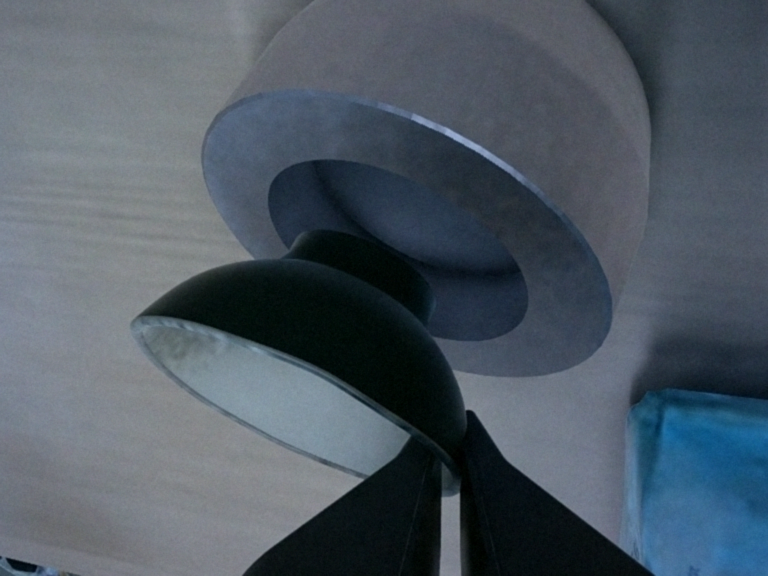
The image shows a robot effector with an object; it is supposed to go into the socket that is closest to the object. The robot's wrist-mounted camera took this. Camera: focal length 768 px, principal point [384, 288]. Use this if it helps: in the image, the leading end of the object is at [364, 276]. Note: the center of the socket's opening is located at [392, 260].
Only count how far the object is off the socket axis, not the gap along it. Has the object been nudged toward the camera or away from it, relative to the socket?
Toward it
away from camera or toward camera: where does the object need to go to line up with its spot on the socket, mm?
away from camera, 4.6 mm
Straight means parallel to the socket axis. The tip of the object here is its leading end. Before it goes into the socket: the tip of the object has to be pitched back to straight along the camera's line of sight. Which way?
Away from the lens
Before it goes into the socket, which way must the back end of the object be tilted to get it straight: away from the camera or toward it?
The back end must be tilted 3° toward the camera.
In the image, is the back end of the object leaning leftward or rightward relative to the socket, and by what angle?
Rightward, 2°
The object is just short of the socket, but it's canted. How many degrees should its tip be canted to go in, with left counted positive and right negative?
-2°
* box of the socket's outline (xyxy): [268, 159, 527, 341]
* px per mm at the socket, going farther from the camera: 2.1
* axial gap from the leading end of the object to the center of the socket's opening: 9.3 mm
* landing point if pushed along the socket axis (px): [381, 243]
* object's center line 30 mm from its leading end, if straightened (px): [300, 393]
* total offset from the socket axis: 6.1 mm
